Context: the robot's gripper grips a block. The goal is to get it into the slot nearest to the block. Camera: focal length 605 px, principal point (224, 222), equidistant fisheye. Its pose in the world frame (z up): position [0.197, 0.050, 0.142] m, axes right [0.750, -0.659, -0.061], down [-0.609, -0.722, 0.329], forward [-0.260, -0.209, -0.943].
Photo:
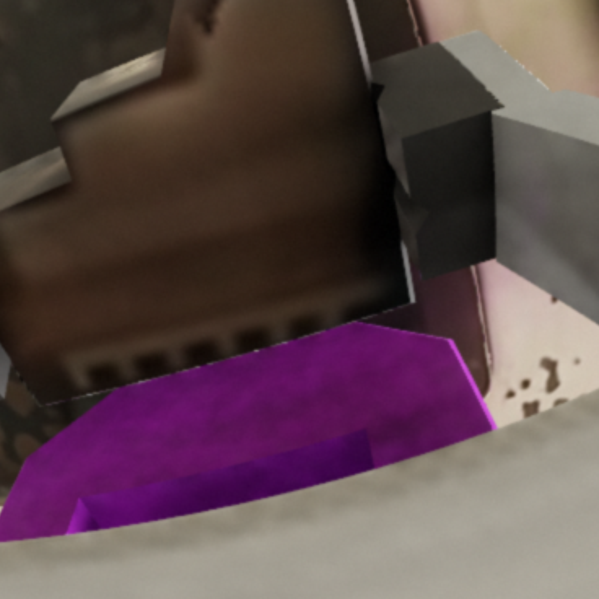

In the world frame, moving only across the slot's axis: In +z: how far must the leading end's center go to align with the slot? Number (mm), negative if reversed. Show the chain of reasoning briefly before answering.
Move right ≈ -12.3 mm, along [0.88, -0.32, -0.35]
Move away from the camera ≈ 0.8 mm, along [-0.33, 0.12, -0.94]
z: -12.3 × -0.35 + 0.8 × -0.94 = 3.6 mm
Answer: 3.6
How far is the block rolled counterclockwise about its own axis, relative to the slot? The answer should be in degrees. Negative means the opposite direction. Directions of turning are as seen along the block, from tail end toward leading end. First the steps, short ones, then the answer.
Across its leading end, its midline runs from (50, 371) to (398, 270)
Matched to the slot, that would run from (51, 366) to (401, 274)
So it's rolled about 2° counterclockwise
Answer: 2
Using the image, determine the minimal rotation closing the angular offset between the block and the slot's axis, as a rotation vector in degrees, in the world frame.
[-8, 3, 3]
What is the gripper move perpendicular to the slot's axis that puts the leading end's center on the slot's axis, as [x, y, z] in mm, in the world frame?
[-11.1, 4.0, 3.5]
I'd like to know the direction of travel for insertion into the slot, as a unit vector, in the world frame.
[-0.34, -0.94, 0.00]
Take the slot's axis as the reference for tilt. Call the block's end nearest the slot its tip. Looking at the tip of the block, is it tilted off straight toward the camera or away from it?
Away
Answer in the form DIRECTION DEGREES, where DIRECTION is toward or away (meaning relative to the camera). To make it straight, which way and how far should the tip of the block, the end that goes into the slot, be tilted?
toward 9
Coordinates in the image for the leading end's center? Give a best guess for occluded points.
(216, 326)
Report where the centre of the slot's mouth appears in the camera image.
(208, 507)
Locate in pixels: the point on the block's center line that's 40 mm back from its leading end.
(91, 24)
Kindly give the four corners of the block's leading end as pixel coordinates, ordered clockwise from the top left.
(61, 336), (382, 240), (417, 306), (38, 411)
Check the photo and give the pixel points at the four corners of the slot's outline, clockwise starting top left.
(79, 497), (366, 428), (382, 507), (52, 571)
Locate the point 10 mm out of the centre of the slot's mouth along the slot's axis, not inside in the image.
(181, 461)
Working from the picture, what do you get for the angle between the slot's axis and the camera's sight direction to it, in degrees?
50°
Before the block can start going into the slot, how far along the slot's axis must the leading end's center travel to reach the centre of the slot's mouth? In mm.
27.1 mm
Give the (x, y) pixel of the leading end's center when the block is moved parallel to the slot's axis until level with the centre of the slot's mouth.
(284, 473)
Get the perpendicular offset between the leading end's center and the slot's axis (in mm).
12.3 mm
